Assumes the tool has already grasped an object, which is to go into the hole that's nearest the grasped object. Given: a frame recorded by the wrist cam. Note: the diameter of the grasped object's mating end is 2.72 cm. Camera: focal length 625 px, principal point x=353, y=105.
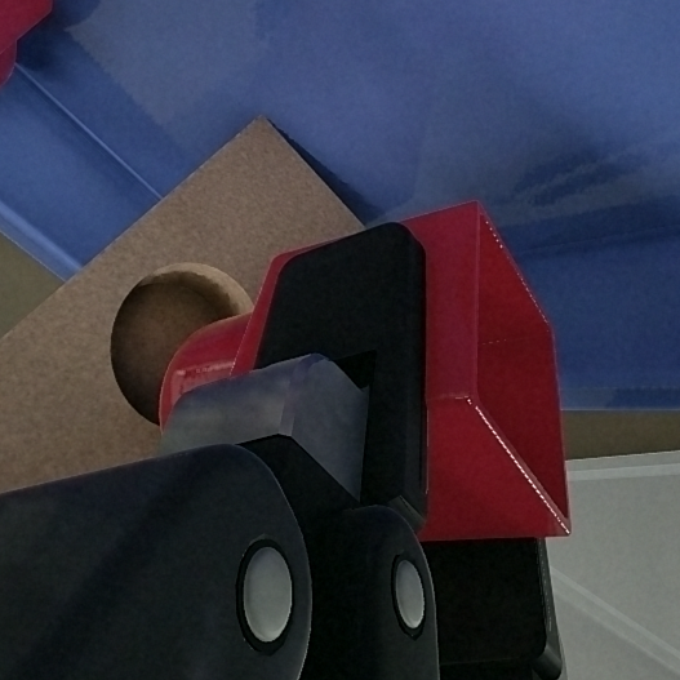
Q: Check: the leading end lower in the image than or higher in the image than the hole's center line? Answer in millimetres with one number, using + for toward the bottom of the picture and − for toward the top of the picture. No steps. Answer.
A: 11
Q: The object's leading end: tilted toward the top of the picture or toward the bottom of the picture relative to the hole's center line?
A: up
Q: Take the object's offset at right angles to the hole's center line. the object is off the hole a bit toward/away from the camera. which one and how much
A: toward, 7 mm
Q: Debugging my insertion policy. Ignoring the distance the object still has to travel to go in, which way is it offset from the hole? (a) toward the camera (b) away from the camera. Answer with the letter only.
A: a
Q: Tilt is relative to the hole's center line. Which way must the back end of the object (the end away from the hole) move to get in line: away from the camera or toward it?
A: Toward it
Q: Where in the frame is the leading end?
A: x=204, y=406
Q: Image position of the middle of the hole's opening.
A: x=192, y=341
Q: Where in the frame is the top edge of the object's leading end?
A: x=191, y=336
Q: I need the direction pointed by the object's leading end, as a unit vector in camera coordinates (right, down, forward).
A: [-0.85, 0.32, 0.41]
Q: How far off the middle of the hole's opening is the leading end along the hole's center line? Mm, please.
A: 12 mm
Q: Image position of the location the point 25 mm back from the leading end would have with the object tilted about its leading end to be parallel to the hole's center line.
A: x=276, y=383
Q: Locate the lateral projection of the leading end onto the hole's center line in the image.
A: x=218, y=328
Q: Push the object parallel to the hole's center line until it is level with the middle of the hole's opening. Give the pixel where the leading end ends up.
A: x=177, y=415
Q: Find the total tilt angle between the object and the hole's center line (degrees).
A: 23
